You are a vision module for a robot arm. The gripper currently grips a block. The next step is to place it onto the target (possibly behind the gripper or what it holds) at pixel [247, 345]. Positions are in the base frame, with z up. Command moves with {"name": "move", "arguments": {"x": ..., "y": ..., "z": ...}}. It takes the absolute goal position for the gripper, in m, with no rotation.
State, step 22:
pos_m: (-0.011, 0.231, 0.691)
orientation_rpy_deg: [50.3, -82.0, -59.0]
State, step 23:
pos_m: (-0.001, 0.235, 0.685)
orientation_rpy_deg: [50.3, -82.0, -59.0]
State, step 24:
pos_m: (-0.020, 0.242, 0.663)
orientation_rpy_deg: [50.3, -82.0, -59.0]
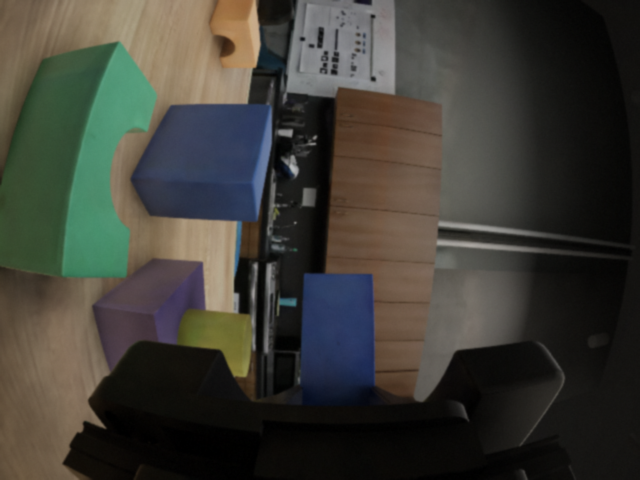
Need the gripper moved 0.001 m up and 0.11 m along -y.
{"name": "move", "arguments": {"x": -0.020, "y": 0.132, "z": 0.664}}
